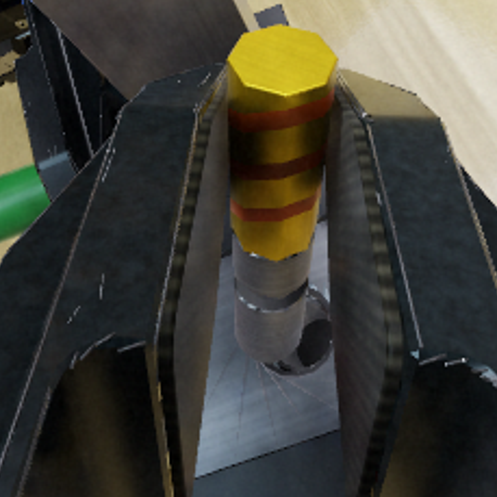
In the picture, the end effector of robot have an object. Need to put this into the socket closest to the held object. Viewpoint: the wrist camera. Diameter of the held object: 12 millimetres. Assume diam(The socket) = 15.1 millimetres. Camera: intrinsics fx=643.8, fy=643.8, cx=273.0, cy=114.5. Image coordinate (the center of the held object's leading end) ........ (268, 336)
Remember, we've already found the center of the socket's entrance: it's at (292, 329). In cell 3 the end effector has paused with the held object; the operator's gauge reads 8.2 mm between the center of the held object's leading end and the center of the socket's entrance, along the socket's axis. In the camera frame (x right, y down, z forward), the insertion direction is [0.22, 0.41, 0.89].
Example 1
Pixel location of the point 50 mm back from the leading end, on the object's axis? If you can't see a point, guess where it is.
(277, 153)
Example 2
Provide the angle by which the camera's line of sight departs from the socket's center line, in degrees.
12.8°
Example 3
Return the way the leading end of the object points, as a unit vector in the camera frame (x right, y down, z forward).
[-0.03, 0.71, 0.71]
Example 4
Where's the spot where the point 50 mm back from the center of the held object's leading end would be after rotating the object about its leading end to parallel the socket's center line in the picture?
(166, 290)
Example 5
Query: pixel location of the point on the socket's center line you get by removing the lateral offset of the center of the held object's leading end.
(284, 324)
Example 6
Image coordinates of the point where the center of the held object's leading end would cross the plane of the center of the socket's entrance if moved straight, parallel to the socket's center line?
(277, 341)
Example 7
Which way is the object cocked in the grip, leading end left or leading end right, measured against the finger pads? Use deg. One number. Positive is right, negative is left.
-0.1
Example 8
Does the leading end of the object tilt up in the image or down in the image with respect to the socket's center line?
Down
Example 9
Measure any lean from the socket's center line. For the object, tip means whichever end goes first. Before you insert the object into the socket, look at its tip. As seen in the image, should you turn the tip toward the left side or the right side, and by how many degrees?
The right side, 13.8 degrees
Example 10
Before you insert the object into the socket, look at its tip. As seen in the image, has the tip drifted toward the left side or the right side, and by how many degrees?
The left side, 13.8 degrees
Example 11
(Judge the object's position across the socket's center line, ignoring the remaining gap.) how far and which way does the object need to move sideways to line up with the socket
3.0 mm right
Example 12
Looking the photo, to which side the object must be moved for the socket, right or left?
Right
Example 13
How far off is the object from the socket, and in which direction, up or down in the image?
2.0 mm down
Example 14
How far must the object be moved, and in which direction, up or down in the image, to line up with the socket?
2.0 mm up
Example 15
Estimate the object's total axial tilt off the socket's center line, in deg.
24.8°
